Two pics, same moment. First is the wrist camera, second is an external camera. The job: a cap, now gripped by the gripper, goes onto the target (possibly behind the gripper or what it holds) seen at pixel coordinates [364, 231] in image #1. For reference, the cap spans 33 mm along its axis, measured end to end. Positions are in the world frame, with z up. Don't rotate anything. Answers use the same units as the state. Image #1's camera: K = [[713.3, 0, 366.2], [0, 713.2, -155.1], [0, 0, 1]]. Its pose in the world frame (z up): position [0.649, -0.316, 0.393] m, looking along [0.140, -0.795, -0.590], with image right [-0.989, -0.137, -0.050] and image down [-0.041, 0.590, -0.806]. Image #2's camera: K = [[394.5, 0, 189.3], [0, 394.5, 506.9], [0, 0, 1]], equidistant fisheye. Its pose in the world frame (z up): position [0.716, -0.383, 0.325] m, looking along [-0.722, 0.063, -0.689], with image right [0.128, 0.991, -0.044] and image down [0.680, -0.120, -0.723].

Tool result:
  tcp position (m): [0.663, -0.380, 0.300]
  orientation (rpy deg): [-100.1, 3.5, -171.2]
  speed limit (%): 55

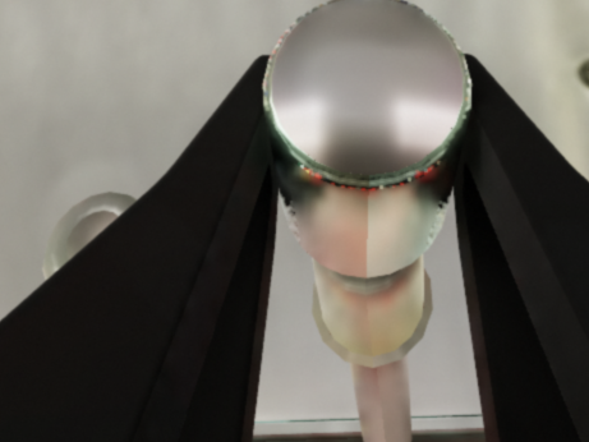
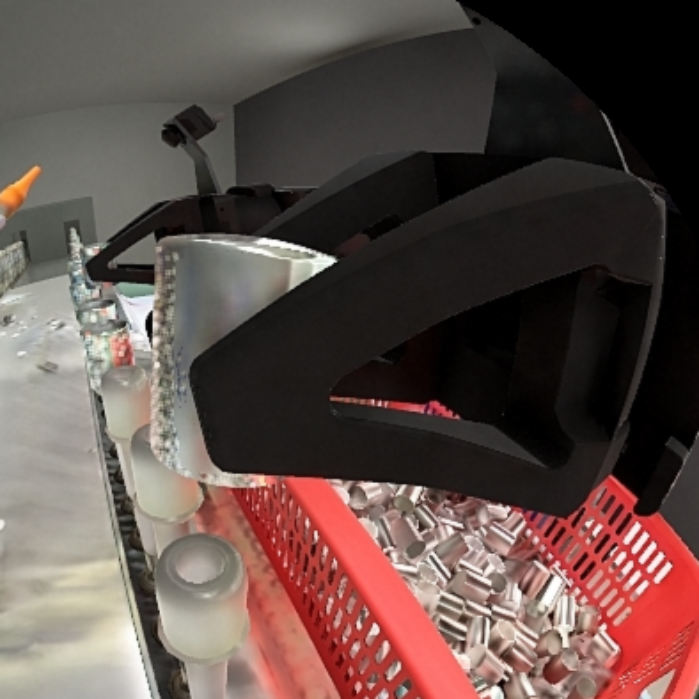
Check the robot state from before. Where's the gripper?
[0.663, -0.380, 0.300]
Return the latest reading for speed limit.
55%
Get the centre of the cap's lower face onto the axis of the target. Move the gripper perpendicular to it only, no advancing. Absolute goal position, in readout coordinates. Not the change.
[0.665, -0.386, 0.300]
